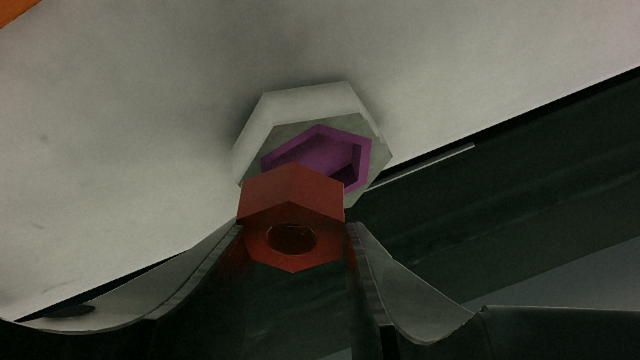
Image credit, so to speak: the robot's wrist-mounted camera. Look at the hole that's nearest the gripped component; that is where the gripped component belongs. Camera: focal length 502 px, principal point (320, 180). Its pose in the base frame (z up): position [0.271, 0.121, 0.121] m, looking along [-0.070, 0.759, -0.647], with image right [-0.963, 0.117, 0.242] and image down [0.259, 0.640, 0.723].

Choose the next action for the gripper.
Tilt the gripped component's rear end 14.5° to the right and 4.3° further from the camera, pivoting on its leading end. Shift the gripped component 9.3 mm to the right and 7.5 mm further from the camera. Then push it straight in.
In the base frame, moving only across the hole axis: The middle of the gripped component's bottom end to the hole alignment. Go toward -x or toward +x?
-x
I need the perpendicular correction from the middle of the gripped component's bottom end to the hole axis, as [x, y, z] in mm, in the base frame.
[-9.7, 7.0, 0.0]
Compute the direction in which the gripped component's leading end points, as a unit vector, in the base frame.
[-0.25, 0.06, -0.97]
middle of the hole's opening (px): (316, 171)
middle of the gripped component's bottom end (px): (293, 200)
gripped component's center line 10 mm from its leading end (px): (291, 228)
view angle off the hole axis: 48.6°
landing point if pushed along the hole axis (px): (283, 164)
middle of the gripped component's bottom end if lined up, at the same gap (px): (328, 206)
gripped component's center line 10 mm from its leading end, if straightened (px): (301, 228)
